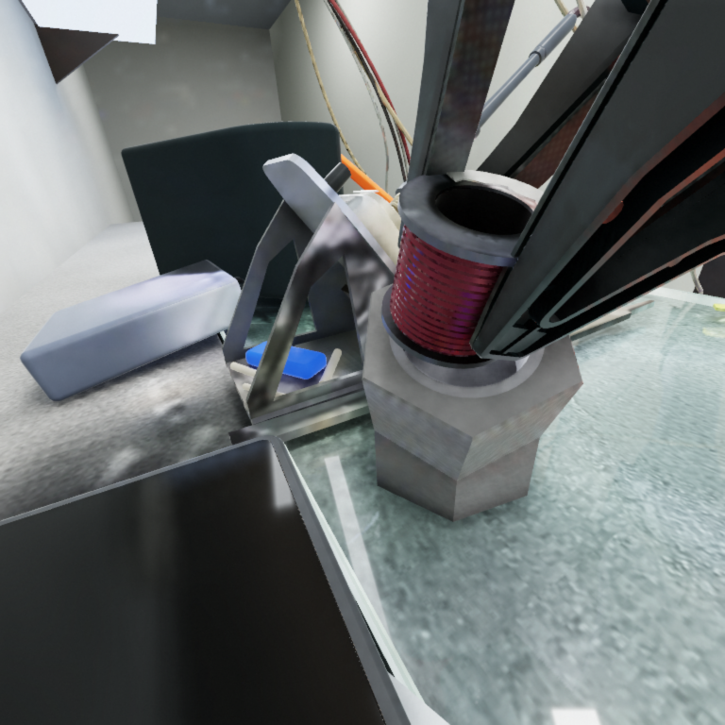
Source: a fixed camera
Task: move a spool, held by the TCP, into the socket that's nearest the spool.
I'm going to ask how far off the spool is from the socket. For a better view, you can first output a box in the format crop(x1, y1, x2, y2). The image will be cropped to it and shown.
crop(280, 160, 570, 450)
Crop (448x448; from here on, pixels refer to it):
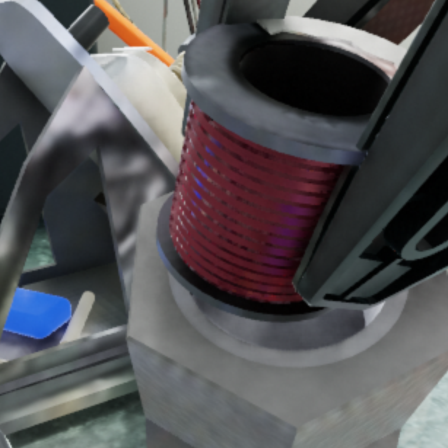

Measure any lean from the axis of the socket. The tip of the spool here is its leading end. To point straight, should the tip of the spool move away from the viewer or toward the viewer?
away

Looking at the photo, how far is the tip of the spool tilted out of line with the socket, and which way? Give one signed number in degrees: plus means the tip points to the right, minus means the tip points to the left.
-9°

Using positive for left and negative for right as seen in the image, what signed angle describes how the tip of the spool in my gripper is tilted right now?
9°

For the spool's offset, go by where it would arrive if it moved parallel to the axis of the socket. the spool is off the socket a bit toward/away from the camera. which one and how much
toward, 2 mm

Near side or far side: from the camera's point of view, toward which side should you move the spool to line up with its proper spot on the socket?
Far side

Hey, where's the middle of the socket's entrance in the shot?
(283, 264)

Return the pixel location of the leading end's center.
(256, 243)

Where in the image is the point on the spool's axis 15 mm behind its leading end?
(286, 157)

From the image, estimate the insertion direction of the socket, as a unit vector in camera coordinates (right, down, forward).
[0.12, 0.54, 0.83]

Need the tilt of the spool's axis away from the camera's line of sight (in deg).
50

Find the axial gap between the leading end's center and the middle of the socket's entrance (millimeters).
7

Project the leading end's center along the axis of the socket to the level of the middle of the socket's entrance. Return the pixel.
(253, 272)

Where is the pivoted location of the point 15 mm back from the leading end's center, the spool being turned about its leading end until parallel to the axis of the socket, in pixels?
(265, 167)
